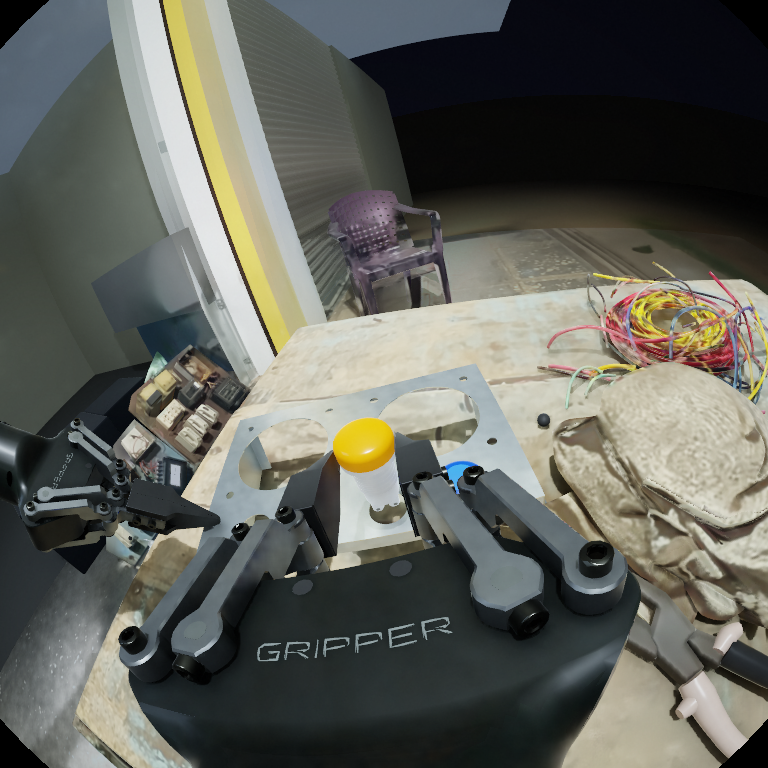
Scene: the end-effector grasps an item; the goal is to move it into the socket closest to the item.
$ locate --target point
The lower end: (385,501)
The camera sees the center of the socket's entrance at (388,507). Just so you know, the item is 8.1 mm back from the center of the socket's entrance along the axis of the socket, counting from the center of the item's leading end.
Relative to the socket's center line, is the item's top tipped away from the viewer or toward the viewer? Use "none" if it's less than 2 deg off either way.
none

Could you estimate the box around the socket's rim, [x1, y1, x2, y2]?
[368, 491, 407, 524]

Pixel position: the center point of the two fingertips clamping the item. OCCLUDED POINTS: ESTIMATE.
(364,444)

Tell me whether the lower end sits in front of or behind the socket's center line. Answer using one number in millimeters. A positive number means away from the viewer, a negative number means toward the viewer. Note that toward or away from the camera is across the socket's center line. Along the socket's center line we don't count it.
-1.6

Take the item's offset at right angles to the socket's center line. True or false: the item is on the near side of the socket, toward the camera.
True

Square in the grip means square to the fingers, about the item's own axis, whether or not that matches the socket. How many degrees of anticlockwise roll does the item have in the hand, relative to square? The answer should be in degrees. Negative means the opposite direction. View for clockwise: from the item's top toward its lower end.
4

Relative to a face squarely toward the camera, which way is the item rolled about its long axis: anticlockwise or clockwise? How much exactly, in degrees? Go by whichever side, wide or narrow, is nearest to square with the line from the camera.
clockwise, 4 deg

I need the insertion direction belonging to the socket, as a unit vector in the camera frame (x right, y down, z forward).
[0.23, 0.80, 0.55]

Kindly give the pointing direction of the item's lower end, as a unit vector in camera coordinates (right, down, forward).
[0.22, 0.79, 0.57]
